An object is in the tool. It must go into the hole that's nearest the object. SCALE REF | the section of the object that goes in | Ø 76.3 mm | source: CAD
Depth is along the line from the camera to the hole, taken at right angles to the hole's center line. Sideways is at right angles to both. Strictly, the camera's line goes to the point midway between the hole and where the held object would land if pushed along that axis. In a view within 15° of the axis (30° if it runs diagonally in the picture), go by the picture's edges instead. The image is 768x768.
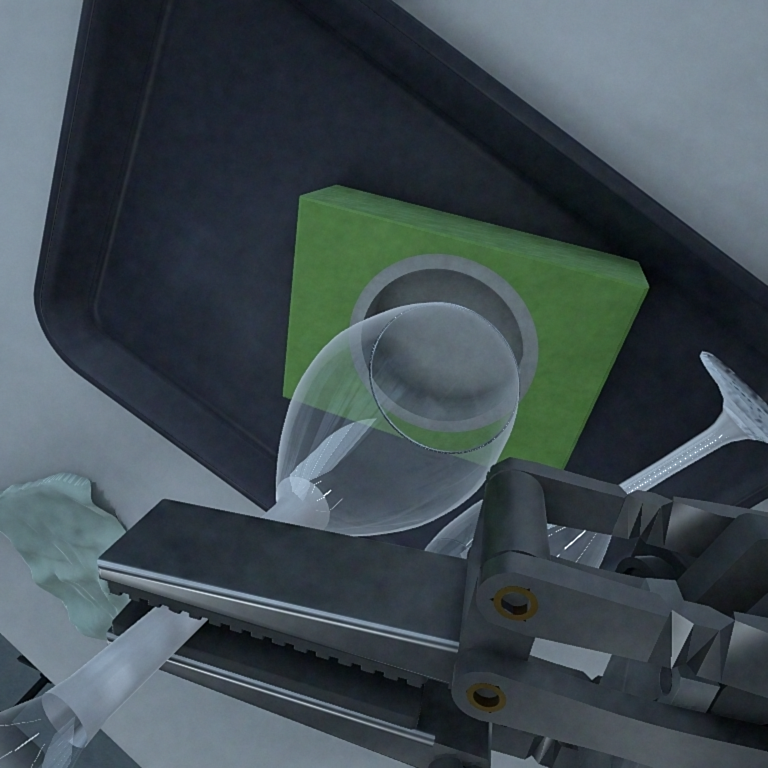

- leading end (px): (440, 380)
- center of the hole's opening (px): (438, 350)
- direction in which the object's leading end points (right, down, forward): [0.43, -0.31, 0.85]
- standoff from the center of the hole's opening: 20.8 mm
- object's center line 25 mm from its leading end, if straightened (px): (426, 407)
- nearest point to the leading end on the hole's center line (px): (427, 368)
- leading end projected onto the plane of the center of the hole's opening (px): (449, 361)
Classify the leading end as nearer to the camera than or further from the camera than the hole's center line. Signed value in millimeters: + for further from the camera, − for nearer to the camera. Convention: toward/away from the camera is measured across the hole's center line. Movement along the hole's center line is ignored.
2.7
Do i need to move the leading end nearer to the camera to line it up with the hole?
yes
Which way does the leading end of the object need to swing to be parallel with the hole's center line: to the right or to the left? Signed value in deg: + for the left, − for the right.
10
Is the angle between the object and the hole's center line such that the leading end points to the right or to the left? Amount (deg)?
right, 10 degrees
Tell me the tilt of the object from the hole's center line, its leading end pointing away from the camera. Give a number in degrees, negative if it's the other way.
4
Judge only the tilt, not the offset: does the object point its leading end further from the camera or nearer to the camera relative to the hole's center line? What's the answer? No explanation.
further
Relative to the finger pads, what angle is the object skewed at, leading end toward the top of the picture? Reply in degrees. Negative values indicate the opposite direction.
0
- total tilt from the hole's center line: 11 degrees
